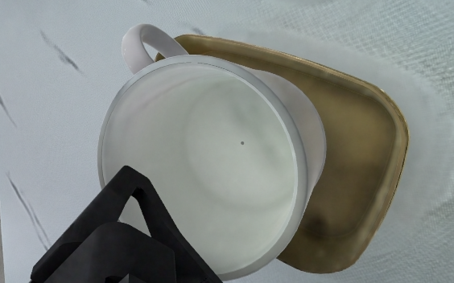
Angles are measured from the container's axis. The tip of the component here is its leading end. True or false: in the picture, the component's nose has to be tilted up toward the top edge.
False

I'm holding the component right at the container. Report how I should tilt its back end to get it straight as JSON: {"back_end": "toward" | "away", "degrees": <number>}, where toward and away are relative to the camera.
{"back_end": "away", "degrees": 11.7}

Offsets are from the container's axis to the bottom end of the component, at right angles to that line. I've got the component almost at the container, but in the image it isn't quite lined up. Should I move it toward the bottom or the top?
top

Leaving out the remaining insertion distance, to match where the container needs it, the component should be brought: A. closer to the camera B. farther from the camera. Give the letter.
B

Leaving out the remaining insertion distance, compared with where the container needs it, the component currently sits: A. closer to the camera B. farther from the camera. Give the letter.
A

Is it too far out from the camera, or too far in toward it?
Too far in toward the camera, 13 mm.
